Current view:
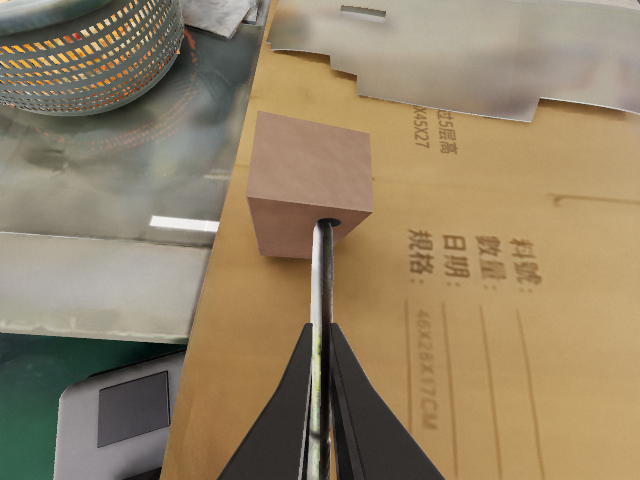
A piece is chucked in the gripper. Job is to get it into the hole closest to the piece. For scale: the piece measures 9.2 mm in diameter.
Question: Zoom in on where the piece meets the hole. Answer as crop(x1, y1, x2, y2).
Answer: crop(280, 190, 390, 300)
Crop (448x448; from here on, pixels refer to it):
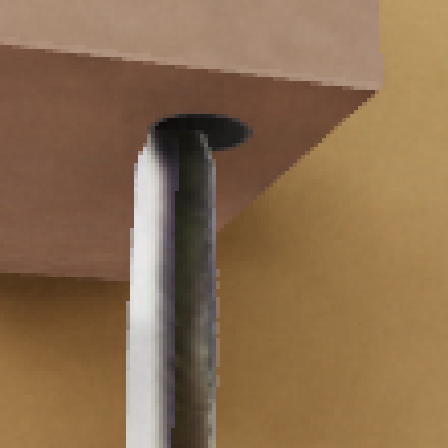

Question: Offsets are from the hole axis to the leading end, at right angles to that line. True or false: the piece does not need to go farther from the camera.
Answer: False

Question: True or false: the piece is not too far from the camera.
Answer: True

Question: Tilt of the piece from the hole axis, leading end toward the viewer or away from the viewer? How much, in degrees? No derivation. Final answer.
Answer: 11.0 degrees toward

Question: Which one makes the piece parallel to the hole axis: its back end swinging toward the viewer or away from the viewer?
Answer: toward

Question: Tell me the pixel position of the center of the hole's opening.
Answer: [199, 133]

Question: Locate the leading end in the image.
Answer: [176, 129]

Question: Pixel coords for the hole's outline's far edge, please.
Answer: [198, 150]

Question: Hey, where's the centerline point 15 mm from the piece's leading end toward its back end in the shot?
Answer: [174, 268]

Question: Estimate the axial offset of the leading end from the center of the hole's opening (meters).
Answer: 0.001

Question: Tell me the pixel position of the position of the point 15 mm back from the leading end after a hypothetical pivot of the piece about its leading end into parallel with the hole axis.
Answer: [173, 265]

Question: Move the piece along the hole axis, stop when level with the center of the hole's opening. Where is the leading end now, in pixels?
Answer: [176, 118]

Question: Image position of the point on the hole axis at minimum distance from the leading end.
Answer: [199, 144]

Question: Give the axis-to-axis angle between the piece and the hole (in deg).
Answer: 11.0
